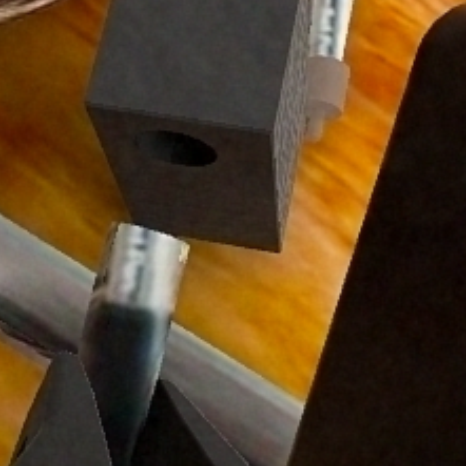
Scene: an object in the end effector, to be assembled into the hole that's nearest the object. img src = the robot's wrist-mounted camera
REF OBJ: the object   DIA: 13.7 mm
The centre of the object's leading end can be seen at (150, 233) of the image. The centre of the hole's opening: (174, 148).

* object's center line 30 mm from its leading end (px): (102, 419)
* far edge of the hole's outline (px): (171, 163)
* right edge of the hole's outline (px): (217, 158)
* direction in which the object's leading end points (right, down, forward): [0.25, -0.95, 0.20]
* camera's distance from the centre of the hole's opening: 19.2 cm
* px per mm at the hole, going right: 6.1
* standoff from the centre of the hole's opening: 14 mm
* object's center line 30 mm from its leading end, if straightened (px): (107, 418)
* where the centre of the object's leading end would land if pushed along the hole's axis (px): (169, 152)

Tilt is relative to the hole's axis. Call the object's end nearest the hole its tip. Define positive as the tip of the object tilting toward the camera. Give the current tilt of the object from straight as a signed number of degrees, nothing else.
10

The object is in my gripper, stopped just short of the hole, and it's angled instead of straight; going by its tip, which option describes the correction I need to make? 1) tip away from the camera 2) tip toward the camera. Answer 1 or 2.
1

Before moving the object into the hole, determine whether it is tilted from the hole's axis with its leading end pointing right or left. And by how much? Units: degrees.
right, 1°
